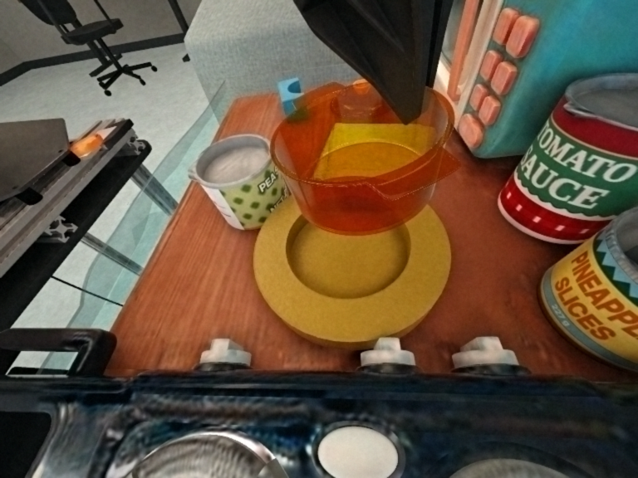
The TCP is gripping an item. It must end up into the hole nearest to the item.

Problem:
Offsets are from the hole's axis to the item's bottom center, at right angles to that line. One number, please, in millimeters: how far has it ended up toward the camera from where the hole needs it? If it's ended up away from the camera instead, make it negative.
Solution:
-16.1 mm
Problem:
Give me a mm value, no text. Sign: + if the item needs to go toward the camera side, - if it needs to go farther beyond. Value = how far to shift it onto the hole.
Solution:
16.1
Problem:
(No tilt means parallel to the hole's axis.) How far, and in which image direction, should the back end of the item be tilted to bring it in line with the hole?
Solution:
5° to the right
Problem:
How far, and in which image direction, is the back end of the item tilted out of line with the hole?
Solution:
5° to the left
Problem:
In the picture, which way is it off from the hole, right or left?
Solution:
right
